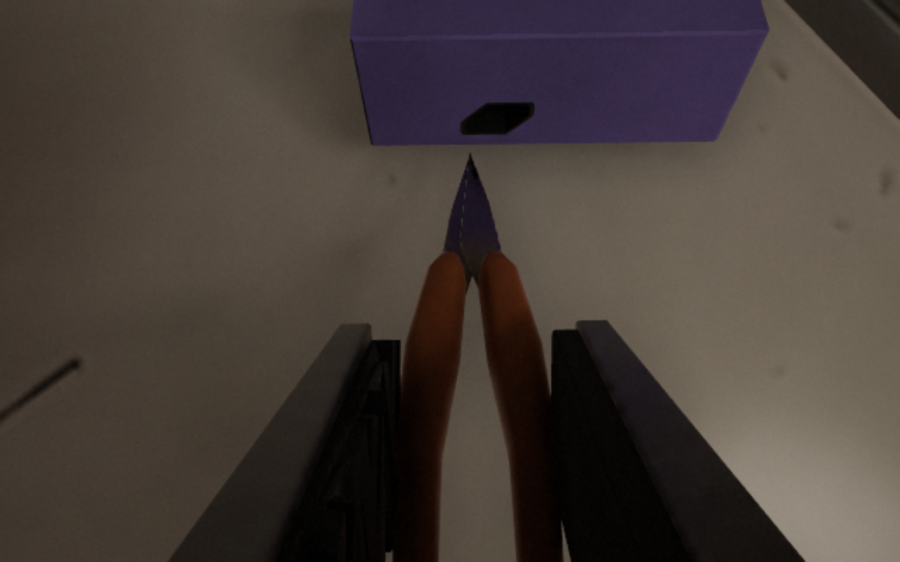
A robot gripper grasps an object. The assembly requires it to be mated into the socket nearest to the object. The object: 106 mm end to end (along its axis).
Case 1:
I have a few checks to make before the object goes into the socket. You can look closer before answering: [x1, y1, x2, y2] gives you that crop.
[330, 50, 590, 310]
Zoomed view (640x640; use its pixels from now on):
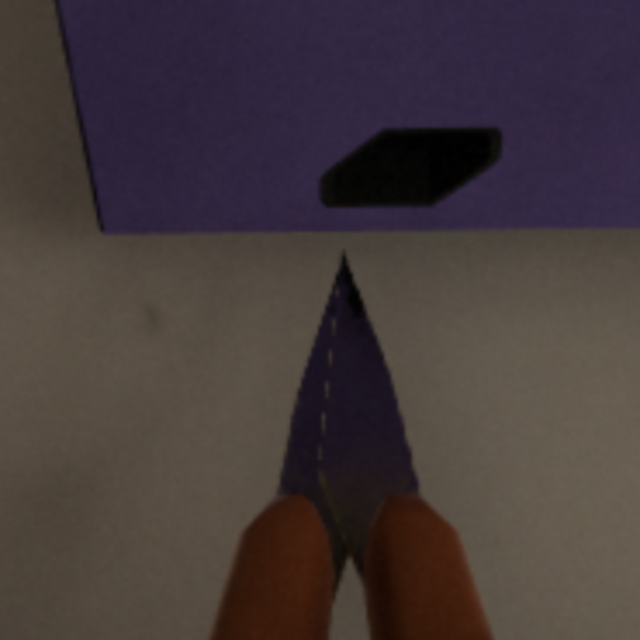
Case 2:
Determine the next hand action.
Swing the object's rear end 14° away from the camera, pivoting on its leading end. Shift the object 5 mm right and 5 mm towards the camera. Then push it straight in.
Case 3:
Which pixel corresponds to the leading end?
(341, 259)
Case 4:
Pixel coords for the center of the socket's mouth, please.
(409, 168)
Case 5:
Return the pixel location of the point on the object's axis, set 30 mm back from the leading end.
(349, 574)
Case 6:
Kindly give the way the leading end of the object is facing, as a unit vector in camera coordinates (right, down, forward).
[0.00, -0.75, 0.66]
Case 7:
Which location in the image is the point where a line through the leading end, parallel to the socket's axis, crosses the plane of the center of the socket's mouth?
(341, 218)
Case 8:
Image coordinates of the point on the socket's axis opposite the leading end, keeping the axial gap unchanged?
(410, 209)
